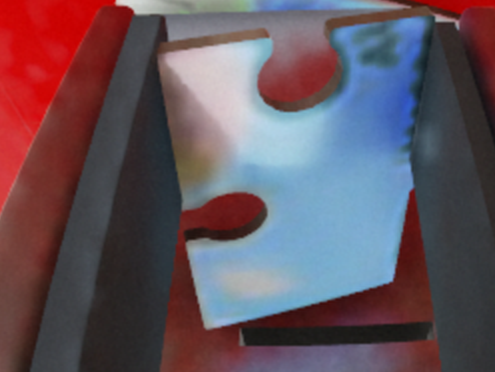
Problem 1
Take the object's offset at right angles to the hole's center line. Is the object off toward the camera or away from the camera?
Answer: away from the camera
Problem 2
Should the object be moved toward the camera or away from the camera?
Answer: toward the camera
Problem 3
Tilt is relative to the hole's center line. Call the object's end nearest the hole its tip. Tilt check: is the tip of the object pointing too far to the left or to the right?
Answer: left
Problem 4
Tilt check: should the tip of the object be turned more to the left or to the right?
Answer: right
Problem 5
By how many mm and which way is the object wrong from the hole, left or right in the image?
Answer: 6.1 mm left
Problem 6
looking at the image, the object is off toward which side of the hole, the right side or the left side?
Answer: the left side
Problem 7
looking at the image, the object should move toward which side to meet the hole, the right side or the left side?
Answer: the right side
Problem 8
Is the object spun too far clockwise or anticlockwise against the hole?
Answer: anticlockwise
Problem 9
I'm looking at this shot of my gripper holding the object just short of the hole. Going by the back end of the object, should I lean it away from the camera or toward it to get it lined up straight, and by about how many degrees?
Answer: Toward the camera, 4°
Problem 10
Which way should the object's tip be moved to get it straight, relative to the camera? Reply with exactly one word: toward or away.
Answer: away
